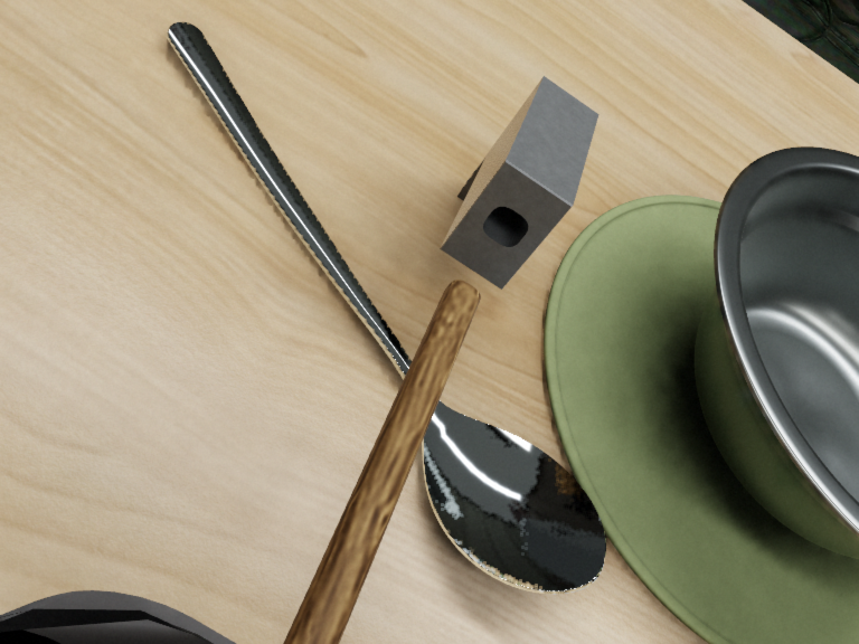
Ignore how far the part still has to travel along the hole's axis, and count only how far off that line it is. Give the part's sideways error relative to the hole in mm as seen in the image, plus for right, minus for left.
-3.1 mm
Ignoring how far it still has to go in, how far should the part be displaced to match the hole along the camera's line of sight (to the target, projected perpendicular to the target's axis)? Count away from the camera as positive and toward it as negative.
-3.3 mm
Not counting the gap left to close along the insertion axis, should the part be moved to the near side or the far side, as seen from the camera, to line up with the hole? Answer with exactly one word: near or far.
near
